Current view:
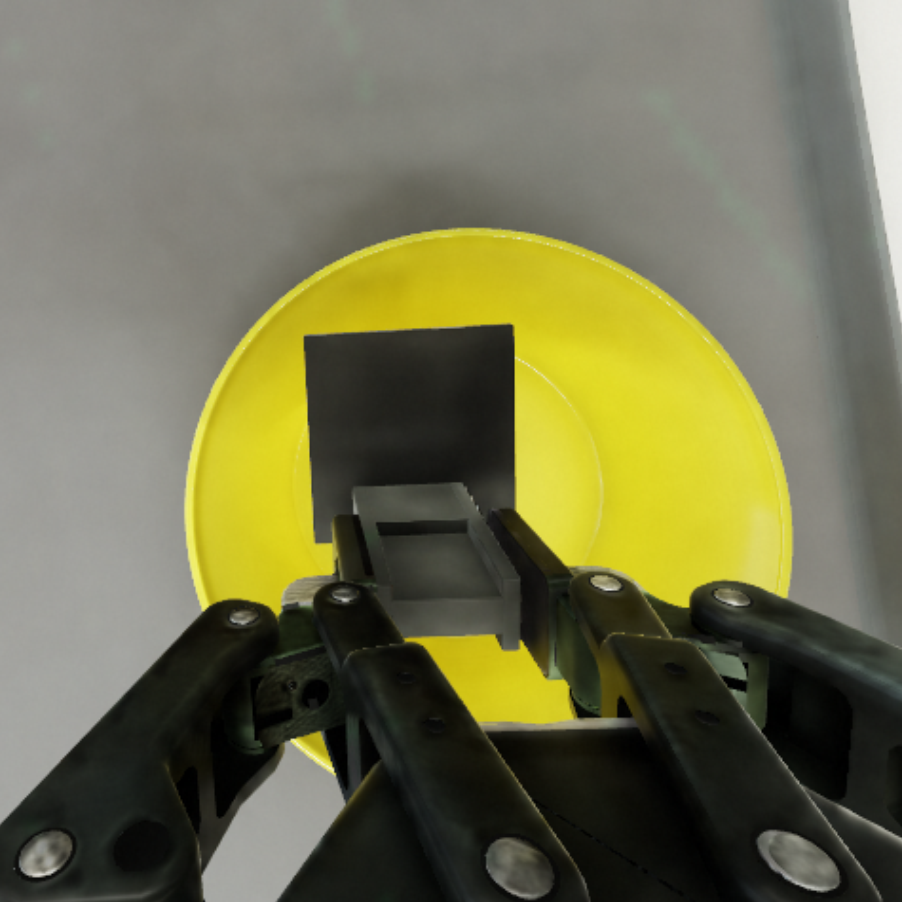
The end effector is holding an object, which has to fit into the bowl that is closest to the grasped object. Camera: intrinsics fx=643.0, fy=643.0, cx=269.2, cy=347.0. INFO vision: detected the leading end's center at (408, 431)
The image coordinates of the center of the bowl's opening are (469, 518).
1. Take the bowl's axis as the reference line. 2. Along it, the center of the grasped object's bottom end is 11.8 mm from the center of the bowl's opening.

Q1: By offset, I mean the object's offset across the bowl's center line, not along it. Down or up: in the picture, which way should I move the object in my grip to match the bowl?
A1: down

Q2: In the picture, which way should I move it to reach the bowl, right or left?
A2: right

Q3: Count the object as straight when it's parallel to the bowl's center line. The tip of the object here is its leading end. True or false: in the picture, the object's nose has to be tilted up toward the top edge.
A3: False

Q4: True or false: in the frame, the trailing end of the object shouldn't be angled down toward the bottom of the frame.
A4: True

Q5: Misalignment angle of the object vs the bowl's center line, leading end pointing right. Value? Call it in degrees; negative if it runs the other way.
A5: -5.9

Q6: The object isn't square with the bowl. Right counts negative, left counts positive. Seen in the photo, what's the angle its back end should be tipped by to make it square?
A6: 5.9°

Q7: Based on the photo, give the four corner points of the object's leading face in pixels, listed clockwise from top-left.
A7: (303, 334), (511, 323), (507, 523), (313, 531)

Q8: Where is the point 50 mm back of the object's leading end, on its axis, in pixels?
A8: (449, 511)

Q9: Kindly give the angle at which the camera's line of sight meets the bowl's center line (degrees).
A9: 14.2°

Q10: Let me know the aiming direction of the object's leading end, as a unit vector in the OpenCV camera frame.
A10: [0.03, -0.22, 0.98]

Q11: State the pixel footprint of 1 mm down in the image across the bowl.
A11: 3.4

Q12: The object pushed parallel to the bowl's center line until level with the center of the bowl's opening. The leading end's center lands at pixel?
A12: (405, 428)
